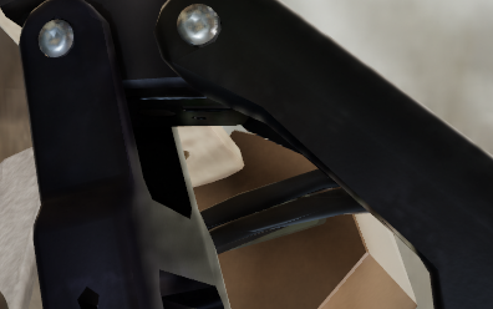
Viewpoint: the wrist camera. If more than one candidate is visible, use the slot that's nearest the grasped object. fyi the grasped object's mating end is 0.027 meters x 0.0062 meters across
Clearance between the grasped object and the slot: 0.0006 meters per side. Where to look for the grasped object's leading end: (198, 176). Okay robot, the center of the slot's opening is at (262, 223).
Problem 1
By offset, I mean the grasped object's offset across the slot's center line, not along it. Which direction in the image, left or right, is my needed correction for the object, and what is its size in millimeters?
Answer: Right, 13.9 mm

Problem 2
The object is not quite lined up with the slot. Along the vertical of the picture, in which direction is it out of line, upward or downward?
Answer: Upward

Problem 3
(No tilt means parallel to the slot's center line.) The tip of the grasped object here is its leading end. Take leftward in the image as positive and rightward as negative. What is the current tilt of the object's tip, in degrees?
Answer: 3°

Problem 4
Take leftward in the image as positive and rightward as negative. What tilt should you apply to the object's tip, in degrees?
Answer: -3°

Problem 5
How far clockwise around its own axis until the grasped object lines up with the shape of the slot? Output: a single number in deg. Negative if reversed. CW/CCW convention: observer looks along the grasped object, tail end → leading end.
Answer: -1

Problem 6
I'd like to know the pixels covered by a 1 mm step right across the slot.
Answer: 3.9

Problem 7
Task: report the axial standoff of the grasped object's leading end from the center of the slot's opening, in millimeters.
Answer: 2.1

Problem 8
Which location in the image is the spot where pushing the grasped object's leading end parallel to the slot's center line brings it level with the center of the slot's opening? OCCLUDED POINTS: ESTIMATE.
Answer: (201, 178)
